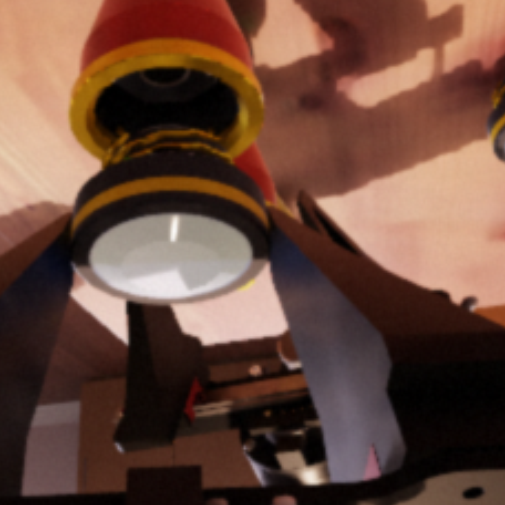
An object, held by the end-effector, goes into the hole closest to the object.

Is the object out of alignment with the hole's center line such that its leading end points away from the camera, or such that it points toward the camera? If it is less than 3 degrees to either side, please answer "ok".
away
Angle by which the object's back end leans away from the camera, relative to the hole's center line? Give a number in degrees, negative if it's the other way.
-5
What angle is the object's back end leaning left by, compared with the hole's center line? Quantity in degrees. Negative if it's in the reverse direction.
0
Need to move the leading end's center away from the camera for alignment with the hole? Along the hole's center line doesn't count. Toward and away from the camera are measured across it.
no
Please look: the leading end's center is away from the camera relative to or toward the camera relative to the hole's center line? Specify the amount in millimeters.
away, 11.5 mm
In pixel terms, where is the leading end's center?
(168, 156)
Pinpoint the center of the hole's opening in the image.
(167, 123)
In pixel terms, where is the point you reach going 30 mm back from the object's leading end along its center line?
(171, 243)
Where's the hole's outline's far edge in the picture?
(168, 167)
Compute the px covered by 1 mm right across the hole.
3.6
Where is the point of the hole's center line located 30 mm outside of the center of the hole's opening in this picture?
(170, 216)
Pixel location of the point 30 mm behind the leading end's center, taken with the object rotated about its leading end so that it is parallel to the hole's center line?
(171, 248)
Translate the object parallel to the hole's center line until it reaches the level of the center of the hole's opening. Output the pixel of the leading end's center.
(168, 147)
